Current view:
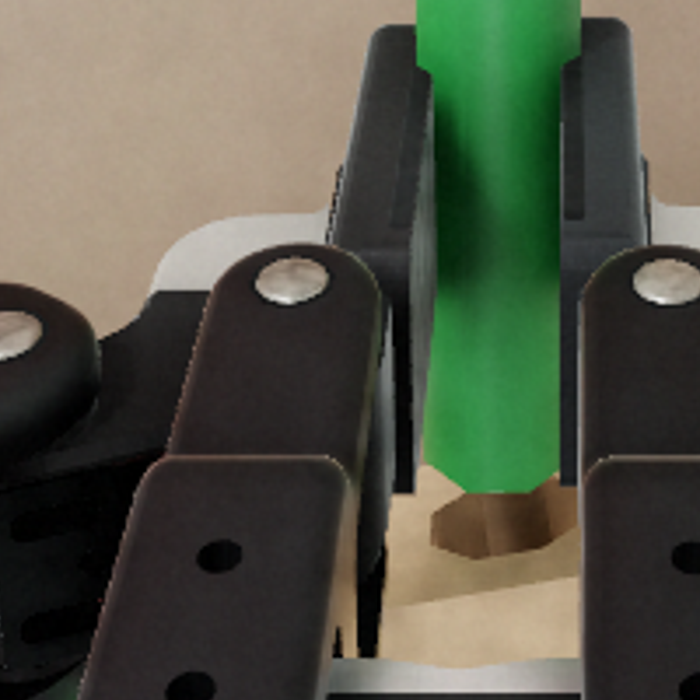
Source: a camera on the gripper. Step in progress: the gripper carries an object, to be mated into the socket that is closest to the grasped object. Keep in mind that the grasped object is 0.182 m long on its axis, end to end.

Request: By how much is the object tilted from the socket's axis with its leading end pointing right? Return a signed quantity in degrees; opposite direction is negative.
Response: -7
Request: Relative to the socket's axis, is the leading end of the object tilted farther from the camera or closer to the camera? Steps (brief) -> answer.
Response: If it were straight, the object would be seen about 67° from end-on
It's seen about 49° from end-on
Its tail end leans 67 - 49 = 18° closer to the camera, so its leading end points farther from the camera
Final answer: farther
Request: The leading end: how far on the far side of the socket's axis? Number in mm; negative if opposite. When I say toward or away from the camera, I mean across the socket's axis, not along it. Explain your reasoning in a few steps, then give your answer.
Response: Leading end at [499, 440], socket at [509, 515]
Gap along the axis ≈ 9.0 mm
Pushed straight in, it lands at [514, 534]
Its miss has a component of 19.7 px closer to the camera
Scale that way ≈ 4.93 px/mm
Offset = 19.7 / 4.93 = 4.0 mm
Final answer: -4.0
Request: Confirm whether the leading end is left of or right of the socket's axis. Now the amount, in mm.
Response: right, 0.2 mm
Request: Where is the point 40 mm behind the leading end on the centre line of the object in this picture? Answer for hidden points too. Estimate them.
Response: [498, 66]
